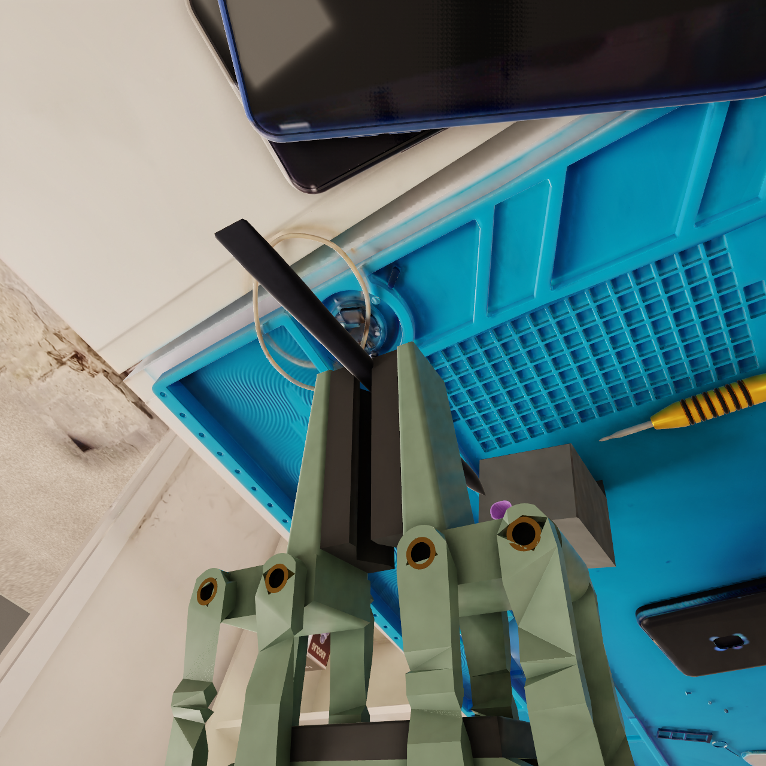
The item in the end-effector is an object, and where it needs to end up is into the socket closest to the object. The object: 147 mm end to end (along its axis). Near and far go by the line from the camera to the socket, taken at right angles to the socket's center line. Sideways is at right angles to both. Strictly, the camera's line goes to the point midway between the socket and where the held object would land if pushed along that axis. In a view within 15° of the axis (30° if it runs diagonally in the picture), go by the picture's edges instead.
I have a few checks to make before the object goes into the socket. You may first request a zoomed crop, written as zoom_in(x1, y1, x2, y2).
zoom_in(430, 440, 530, 540)
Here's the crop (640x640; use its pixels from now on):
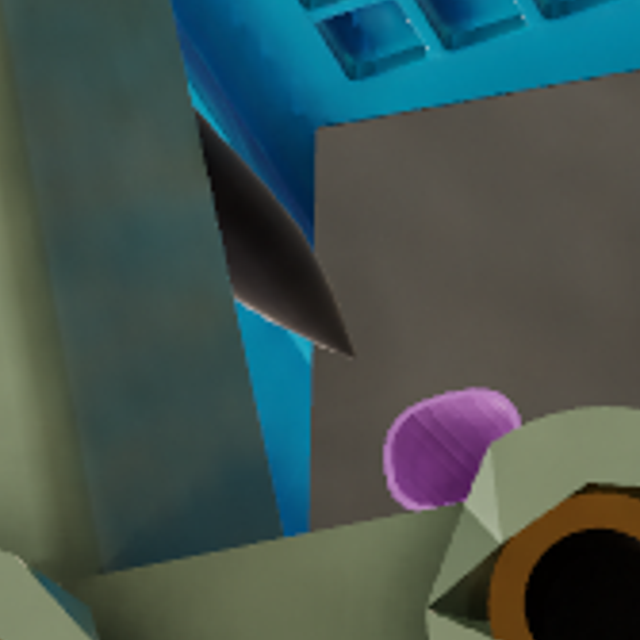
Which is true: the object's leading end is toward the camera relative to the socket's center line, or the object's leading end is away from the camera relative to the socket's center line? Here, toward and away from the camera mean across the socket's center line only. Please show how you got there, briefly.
Leading end at x=351, y=354, socket at x=452, y=450
Gap along the axis ≈ 19.4 mm
Pushed straight in, it lands at x=475, y=480
Its miss has a component of 37.5 px toward the camera
Scale that way ≈ 13.57 px/mm
Offset = 37.5 / 13.57 = 2.8 mm
So: Toward
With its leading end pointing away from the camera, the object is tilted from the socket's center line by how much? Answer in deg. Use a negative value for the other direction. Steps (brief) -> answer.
Leading end at x=351, y=354
10 mm back along its center line: x=294, y=295
If it were straight, that would be at x=282, y=284
The difference has a component of 15.7 px toward the camera
At about 13.97 px/mm, that's 15.7 / 13.97 = 1.1 mm
Its rear end leans asin(1.1 / 10) = 6° that way, so its leading end points away from the camera
So: 6
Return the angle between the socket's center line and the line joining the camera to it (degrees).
33°
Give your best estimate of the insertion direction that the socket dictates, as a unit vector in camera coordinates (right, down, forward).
[0.54, 0.56, 0.63]
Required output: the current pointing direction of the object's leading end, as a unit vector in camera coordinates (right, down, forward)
[0.48, 0.51, 0.71]
